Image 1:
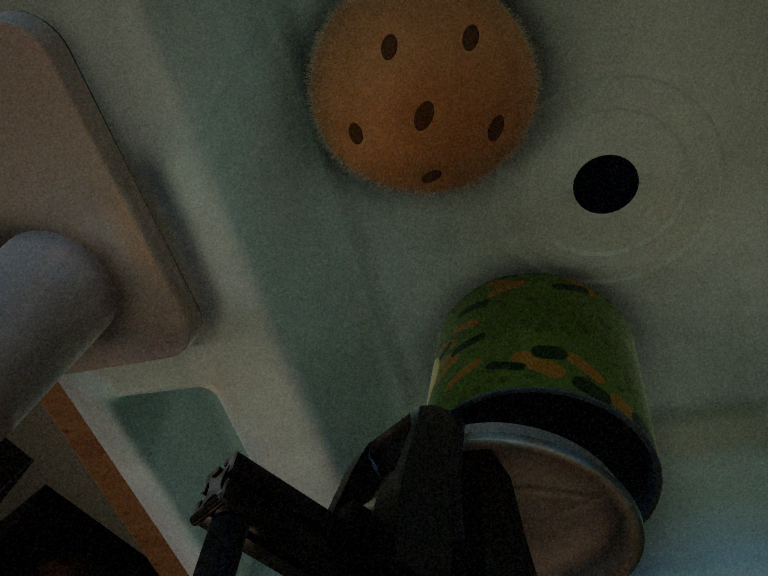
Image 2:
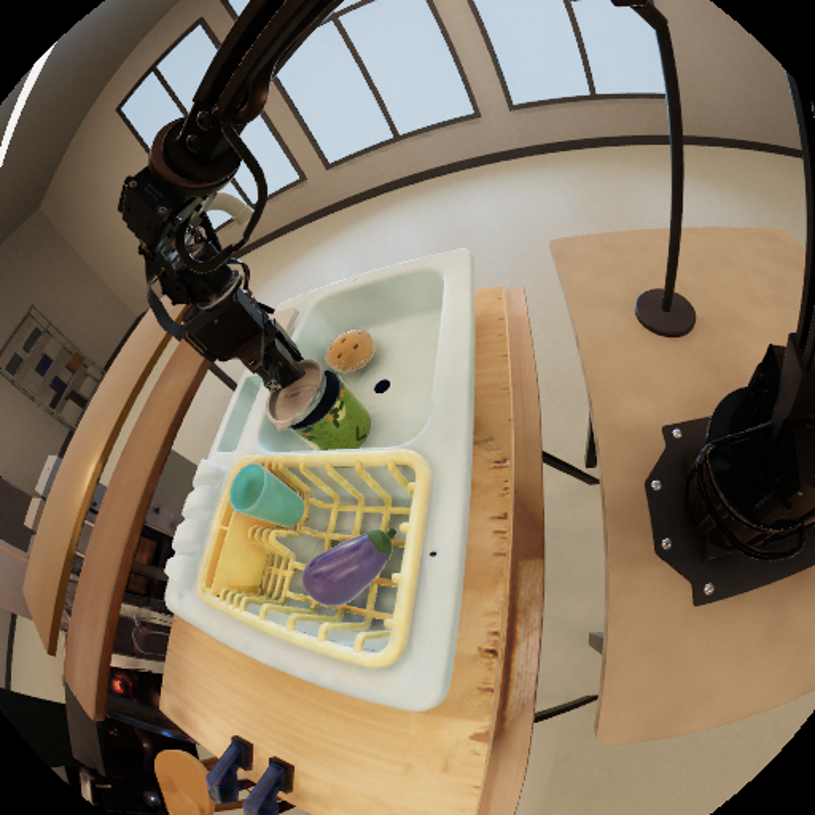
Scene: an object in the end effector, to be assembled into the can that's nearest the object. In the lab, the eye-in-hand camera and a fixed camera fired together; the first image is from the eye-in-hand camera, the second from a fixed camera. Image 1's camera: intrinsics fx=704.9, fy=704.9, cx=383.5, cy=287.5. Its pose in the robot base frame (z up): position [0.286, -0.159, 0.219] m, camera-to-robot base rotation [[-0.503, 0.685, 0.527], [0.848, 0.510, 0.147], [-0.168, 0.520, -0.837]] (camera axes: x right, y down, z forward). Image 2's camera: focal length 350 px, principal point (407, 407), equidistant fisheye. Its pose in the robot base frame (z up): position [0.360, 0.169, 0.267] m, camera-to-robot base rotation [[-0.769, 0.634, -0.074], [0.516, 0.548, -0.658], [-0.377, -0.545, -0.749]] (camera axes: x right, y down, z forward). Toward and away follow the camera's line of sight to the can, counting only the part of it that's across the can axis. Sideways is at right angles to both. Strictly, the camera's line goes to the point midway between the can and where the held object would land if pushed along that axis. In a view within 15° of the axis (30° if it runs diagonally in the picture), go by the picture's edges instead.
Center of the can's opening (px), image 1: (535, 481)
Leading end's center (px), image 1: (508, 505)
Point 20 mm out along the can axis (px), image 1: (536, 544)
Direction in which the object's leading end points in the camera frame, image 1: [0.21, -0.55, 0.81]
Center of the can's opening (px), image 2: (310, 398)
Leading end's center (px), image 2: (299, 396)
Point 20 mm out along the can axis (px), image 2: (296, 384)
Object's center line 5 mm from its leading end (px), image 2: (295, 392)
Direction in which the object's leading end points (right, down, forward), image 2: [0.43, 0.51, 0.74]
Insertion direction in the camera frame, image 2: [0.38, 0.54, 0.75]
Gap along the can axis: 6.2 mm
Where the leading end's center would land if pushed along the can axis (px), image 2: (303, 400)
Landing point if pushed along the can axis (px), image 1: (509, 487)
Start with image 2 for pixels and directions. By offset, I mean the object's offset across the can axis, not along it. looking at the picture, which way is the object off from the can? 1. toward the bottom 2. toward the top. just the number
1
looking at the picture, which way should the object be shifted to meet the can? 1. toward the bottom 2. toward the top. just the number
2
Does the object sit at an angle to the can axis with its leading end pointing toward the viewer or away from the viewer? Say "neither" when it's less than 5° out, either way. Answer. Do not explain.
neither
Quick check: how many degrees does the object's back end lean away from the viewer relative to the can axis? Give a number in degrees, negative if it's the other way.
1
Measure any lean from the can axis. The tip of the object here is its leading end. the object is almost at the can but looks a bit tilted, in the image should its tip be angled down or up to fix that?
its tip should be angled down.
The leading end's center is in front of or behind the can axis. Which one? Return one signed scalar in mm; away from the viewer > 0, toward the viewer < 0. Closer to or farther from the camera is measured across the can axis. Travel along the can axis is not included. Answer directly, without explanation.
4.9
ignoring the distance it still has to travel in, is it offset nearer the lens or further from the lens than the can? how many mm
further from the lens, 4.9 mm
